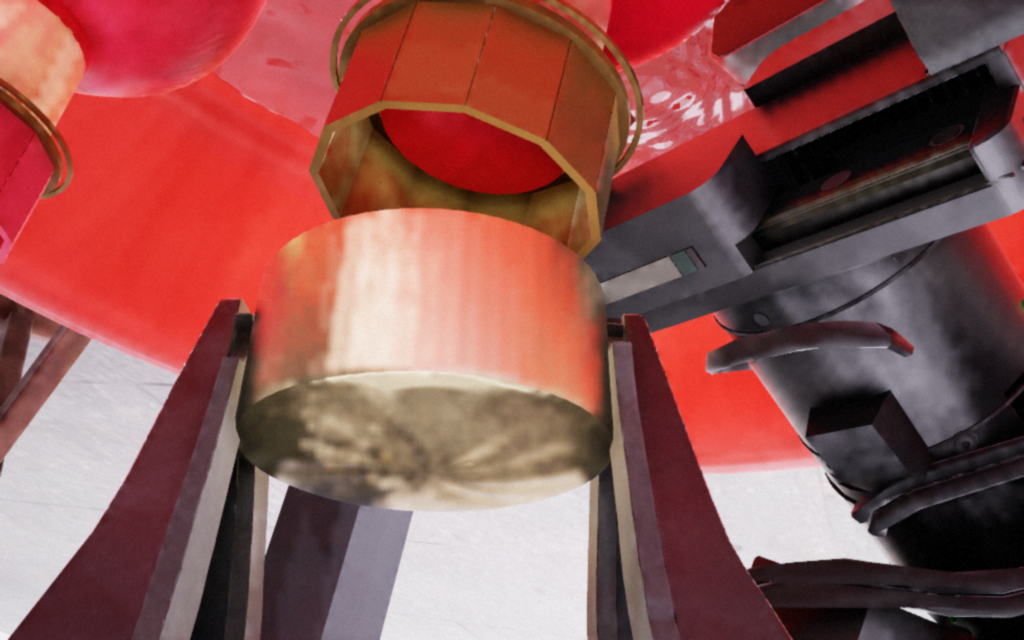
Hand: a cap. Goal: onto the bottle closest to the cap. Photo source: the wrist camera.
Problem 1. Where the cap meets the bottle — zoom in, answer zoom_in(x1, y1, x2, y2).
zoom_in(170, 20, 700, 550)
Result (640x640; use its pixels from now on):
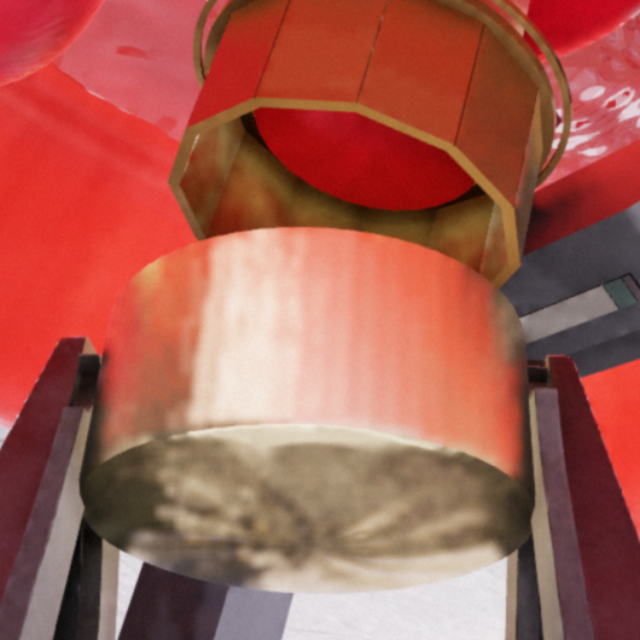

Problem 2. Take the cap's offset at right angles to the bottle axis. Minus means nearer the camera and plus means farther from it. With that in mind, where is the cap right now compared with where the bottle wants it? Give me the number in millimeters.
+6.3 mm

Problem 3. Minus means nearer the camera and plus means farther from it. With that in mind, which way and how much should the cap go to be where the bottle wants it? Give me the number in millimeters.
-6.3 mm

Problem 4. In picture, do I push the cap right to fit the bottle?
No

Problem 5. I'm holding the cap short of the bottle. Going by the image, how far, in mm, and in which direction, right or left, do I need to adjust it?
1.2 mm, left
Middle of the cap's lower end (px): (319, 345)
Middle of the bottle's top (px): (343, 225)
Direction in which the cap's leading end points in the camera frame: [0.01, -0.87, 0.49]
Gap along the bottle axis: 12.7 mm
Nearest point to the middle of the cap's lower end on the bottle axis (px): (317, 316)
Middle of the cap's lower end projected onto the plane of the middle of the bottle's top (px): (344, 257)
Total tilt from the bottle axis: 11.1°
